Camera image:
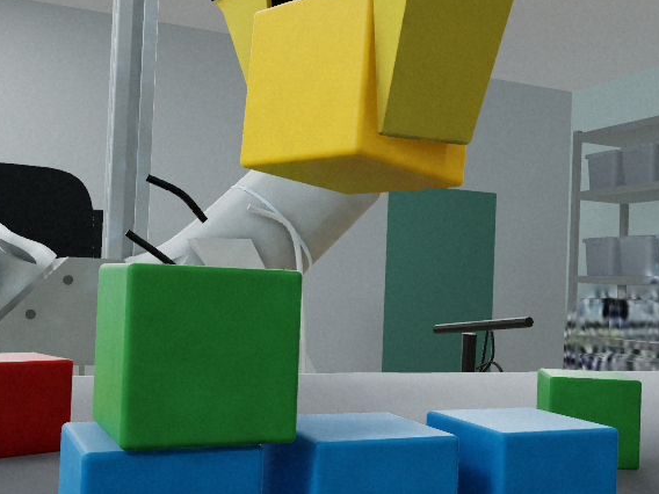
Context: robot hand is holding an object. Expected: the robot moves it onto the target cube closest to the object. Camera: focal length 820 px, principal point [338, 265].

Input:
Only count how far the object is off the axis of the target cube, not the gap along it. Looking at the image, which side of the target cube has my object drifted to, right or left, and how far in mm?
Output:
Left, 2.8 mm
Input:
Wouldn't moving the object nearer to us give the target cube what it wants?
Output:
No
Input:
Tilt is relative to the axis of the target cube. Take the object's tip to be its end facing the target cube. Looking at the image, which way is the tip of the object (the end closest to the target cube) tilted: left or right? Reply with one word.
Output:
left
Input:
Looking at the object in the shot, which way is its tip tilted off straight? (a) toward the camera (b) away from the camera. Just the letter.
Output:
a
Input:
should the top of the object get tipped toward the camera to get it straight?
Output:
yes
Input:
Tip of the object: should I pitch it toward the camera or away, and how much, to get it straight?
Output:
Away, 3°
